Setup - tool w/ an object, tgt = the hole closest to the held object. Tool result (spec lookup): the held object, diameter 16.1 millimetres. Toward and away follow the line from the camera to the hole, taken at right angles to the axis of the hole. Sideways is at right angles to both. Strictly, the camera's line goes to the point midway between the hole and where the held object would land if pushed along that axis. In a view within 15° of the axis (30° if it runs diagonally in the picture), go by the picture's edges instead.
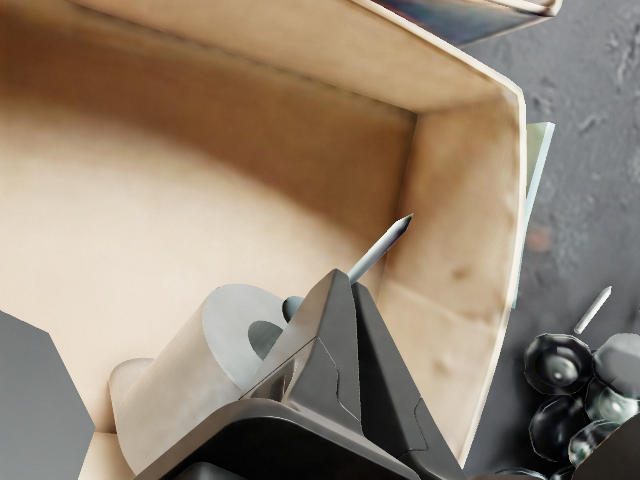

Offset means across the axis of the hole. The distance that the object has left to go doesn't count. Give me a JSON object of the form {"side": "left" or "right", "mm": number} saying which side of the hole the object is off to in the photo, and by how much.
{"side": "right", "mm": 2}

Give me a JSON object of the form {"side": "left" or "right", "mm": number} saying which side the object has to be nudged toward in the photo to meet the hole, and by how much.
{"side": "left", "mm": 2}
